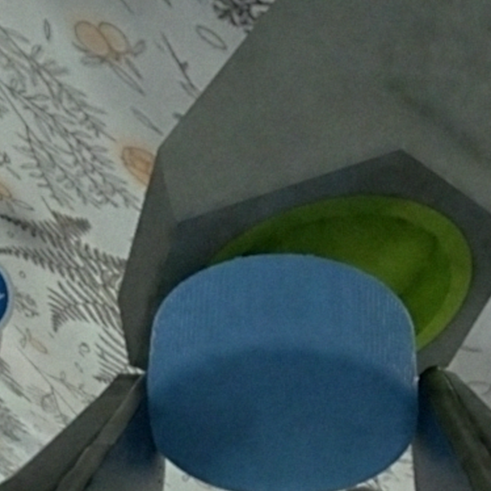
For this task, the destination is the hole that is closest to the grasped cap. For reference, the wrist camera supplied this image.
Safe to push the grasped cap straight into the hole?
Not yet. Tilt the grasped cap's tail end 13° to the right and 3° further from the camera, pivoting on its leading end. Move the grasped cap 7 mm to the right and 10 mm further from the camera. Then guide it straight in.
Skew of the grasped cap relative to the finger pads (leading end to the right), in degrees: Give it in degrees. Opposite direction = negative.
1
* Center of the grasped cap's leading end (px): [283, 340]
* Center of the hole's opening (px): [329, 303]
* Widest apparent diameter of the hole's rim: 256 px
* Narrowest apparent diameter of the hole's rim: 157 px
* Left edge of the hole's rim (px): [206, 340]
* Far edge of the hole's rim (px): [347, 372]
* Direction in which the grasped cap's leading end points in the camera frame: [0.00, -0.79, 0.62]
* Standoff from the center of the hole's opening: 12 mm
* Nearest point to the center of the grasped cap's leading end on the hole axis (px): [350, 369]
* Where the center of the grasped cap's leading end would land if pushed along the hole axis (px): [264, 271]
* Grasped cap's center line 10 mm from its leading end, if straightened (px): [301, 404]
